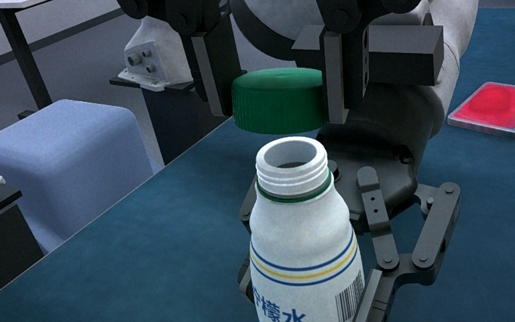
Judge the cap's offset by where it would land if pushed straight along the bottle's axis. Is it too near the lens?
Yes

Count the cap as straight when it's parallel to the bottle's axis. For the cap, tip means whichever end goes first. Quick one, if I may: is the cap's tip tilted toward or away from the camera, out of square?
Toward

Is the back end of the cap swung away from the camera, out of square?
Yes

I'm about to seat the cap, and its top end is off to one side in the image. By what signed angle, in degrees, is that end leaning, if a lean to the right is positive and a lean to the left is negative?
5°

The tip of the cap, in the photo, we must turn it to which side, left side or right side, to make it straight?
right

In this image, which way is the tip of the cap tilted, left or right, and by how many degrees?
Left, 5 degrees
